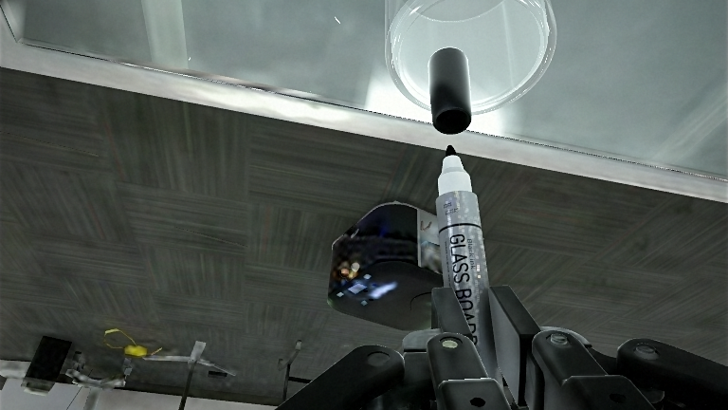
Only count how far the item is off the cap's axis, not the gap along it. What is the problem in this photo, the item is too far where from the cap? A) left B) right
A

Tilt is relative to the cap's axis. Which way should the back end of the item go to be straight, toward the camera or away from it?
Toward the camera, by 11°.

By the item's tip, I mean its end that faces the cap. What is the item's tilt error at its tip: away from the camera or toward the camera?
The tip is off by 11° toward the camera.

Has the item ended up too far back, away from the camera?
Yes

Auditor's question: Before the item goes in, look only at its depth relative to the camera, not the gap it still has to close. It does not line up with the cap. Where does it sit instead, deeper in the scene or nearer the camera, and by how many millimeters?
Deeper in the scene, 1.7 mm

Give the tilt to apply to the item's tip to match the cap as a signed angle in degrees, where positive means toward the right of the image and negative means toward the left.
+2°

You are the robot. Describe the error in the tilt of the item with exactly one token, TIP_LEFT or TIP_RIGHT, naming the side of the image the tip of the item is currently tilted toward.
TIP_LEFT

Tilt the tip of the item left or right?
Right
